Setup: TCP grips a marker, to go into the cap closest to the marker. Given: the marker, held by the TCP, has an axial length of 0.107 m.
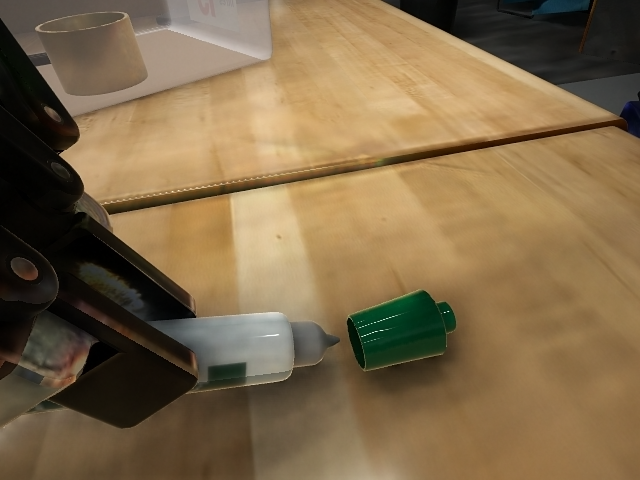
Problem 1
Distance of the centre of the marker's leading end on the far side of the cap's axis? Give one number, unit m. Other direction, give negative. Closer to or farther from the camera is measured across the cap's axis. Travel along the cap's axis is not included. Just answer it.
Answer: 0.004

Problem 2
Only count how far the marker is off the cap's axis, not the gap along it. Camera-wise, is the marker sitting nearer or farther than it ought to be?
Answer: farther

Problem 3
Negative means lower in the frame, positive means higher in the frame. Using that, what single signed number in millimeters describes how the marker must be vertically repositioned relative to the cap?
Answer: -2 mm

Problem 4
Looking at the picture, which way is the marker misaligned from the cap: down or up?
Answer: Up

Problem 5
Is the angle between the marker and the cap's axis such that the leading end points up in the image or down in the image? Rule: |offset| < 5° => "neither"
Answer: Down

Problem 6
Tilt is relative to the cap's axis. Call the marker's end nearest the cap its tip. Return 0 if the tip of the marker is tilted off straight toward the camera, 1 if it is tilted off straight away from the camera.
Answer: 1
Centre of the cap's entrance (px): (355, 342)
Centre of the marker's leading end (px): (339, 339)
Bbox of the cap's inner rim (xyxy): [347, 317, 365, 368]
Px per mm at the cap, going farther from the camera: 0.7
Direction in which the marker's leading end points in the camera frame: [0.94, -0.02, 0.33]
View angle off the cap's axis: 78.9°
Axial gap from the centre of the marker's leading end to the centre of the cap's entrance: 0.003 m
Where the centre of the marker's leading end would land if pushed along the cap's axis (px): (350, 336)
